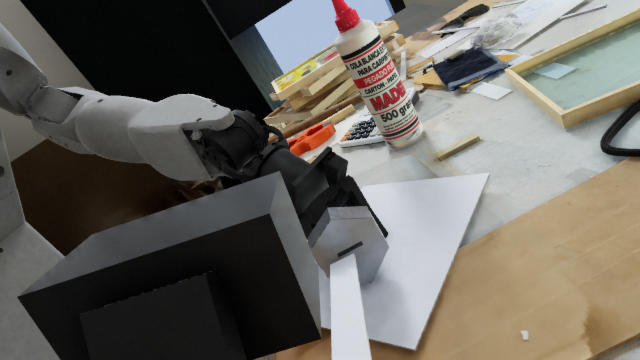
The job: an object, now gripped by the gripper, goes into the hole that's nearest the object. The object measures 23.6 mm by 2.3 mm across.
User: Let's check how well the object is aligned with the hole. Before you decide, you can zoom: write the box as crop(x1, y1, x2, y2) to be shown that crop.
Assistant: crop(270, 220, 380, 330)
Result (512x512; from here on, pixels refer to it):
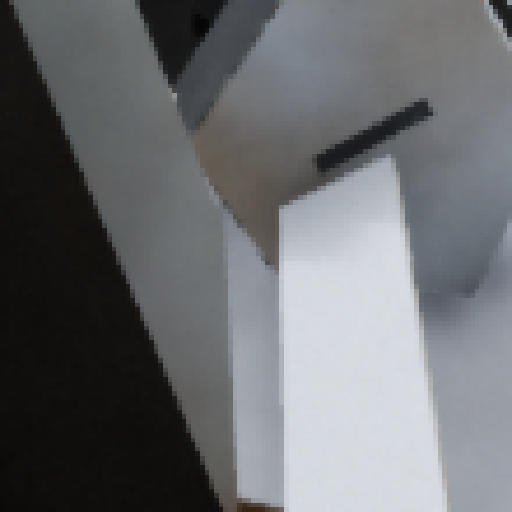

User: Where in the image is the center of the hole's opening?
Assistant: (371, 136)

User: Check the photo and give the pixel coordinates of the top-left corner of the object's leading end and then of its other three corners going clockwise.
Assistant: (279, 208), (390, 154), (395, 164), (285, 218)

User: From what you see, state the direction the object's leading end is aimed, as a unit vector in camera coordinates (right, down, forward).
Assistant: [0.02, -0.25, 0.97]

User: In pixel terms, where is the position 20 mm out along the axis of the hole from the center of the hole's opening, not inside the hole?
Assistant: (391, 197)

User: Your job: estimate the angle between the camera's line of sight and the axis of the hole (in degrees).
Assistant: 35 deg

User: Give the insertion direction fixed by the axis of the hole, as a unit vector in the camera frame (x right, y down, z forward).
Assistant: [-0.11, -0.40, 0.91]

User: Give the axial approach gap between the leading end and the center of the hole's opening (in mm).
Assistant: 13.1 mm

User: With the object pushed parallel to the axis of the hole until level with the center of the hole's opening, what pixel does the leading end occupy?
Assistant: (326, 147)

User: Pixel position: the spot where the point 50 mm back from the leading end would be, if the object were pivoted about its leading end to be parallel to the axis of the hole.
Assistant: (388, 365)

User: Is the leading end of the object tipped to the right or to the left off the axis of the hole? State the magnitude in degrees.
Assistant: Right, 5 deg

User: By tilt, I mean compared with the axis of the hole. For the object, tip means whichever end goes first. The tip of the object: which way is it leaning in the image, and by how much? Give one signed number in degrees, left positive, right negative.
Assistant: -5°

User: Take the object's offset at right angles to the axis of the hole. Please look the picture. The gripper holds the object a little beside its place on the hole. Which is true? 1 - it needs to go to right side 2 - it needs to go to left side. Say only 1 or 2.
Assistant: 1

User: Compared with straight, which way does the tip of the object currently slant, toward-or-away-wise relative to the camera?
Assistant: Away from the camera
